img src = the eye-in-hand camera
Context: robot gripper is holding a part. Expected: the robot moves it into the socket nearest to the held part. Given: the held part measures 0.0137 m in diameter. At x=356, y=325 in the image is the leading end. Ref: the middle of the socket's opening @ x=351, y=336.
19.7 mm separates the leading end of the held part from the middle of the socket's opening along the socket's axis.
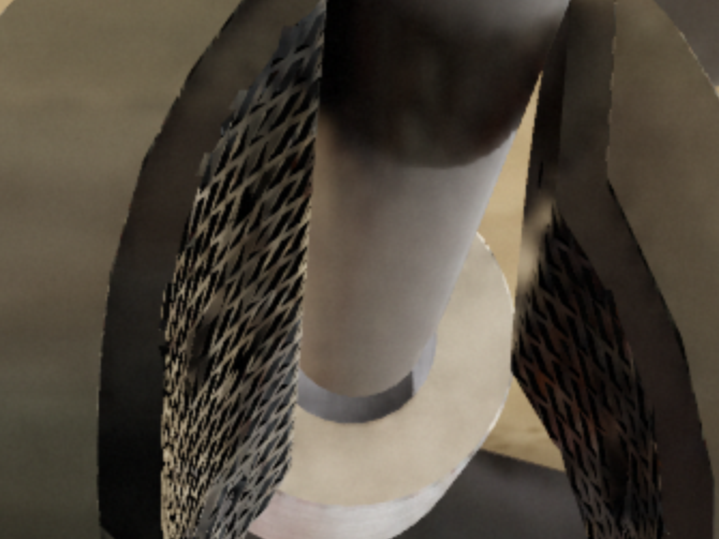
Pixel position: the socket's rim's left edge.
x=265, y=334
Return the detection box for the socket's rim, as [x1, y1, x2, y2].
[265, 250, 436, 423]
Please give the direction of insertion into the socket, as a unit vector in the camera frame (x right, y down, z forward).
[-0.13, 0.39, 0.91]
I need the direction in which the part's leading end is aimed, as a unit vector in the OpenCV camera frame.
[-0.11, 0.40, 0.91]
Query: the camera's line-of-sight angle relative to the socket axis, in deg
10
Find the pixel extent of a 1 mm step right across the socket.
10.3
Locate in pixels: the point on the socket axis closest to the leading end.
x=364, y=297
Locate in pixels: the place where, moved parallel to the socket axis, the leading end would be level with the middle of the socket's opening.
x=344, y=362
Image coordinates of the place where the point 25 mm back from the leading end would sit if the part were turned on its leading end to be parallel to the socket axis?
x=375, y=269
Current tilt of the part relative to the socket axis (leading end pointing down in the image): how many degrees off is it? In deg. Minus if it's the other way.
+1
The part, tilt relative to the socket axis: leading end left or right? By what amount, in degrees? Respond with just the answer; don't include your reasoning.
1° right
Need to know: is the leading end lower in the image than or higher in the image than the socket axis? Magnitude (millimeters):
2.5 mm lower
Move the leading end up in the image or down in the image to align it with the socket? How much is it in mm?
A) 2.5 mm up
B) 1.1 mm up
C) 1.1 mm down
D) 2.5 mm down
A
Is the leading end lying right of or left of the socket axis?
Left
